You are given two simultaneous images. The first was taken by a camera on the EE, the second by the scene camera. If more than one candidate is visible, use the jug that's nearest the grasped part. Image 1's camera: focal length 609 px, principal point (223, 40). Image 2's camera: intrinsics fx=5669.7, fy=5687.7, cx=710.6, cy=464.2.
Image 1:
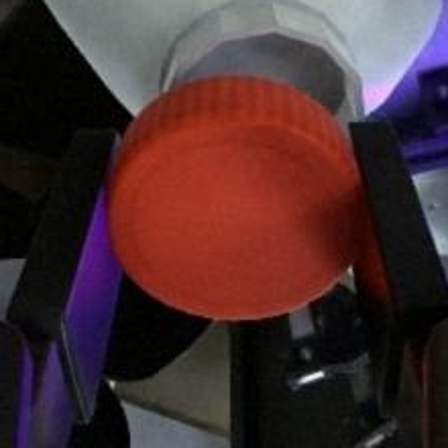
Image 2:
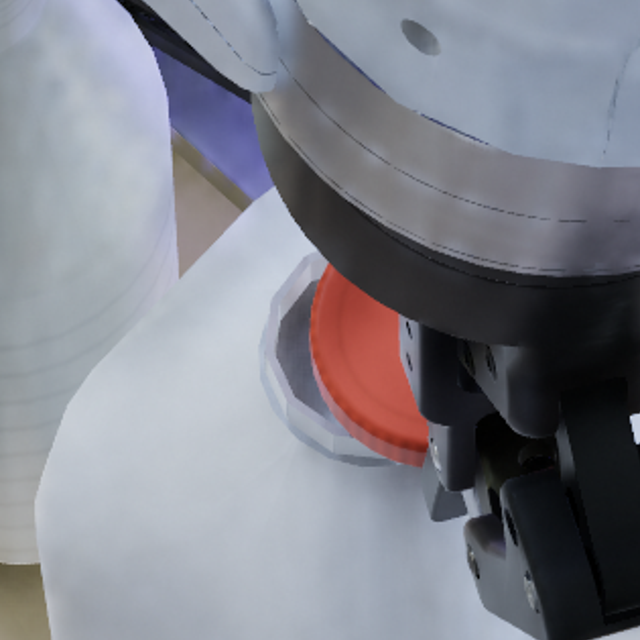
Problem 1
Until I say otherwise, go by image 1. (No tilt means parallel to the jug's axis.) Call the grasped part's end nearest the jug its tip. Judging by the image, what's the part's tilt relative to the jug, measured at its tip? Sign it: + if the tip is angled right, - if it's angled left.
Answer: 3°
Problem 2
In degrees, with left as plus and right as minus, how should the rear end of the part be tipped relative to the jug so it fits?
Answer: -3°
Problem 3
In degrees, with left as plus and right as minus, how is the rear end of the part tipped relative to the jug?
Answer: +3°
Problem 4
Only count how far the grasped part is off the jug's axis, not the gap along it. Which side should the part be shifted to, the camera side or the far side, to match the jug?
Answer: The camera side, 8.4 mm.
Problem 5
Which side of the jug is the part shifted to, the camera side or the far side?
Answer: The far side, 8.4 mm.
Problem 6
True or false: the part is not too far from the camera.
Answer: False
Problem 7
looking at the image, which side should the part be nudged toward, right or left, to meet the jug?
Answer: right
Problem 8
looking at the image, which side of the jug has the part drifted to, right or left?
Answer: left
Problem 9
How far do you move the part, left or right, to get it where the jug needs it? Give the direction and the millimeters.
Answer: 5.9 mm right
